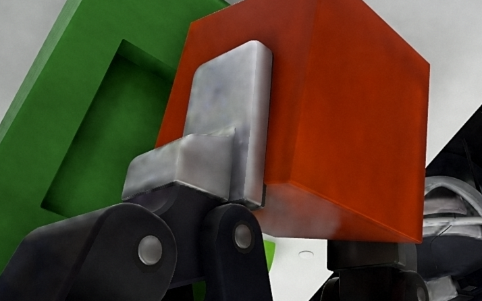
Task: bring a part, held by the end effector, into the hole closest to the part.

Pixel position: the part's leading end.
(233,133)

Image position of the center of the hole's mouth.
(166,154)

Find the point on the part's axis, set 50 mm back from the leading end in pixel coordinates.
(373,108)

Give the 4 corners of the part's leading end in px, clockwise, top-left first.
(189,21), (299,92), (275,237), (141,191)

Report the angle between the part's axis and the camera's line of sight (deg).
42°

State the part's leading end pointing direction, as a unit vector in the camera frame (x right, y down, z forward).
[-0.72, 0.17, 0.67]

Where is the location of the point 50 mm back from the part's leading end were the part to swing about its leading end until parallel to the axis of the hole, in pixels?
(354,93)

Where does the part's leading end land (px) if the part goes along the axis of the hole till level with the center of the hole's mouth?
(212,140)

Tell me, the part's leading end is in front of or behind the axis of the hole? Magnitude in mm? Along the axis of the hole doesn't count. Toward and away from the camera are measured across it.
behind, 17.3 mm

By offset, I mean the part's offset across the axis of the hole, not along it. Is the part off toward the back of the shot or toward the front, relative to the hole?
Toward the back

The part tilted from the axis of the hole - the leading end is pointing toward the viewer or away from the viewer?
toward

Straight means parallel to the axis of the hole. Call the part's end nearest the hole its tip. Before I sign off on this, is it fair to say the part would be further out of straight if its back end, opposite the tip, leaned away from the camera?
Yes

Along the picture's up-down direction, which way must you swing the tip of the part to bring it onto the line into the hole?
Downward

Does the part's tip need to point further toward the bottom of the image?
Yes

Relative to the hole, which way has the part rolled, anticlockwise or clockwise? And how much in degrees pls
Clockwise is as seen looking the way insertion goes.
anticlockwise, 6°

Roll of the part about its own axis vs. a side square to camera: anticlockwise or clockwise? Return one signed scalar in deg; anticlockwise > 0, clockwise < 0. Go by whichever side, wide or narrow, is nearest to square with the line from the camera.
-29
